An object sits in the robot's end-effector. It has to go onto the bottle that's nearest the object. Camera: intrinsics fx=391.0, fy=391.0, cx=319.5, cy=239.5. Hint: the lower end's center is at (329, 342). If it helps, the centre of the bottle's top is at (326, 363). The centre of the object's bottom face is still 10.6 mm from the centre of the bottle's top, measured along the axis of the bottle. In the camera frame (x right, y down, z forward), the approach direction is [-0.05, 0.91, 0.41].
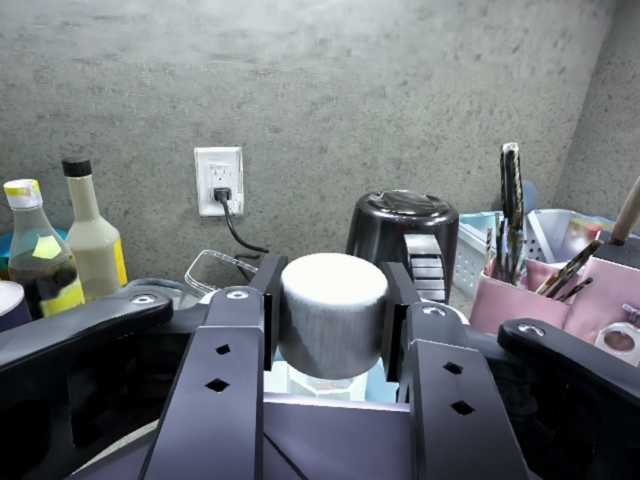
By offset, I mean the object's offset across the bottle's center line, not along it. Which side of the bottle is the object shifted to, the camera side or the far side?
The camera side, 3 mm.

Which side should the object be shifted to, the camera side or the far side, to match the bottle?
The far side, 3 mm.

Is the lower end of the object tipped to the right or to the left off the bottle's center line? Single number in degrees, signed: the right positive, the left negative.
-0.4
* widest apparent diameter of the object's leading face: 104 px
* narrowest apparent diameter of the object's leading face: 67 px
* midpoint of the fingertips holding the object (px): (332, 285)
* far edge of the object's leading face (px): (331, 312)
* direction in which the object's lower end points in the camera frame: [-0.06, 0.91, 0.42]
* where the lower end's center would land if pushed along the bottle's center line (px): (327, 369)
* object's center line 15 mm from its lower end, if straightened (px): (332, 301)
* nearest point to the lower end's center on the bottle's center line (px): (328, 337)
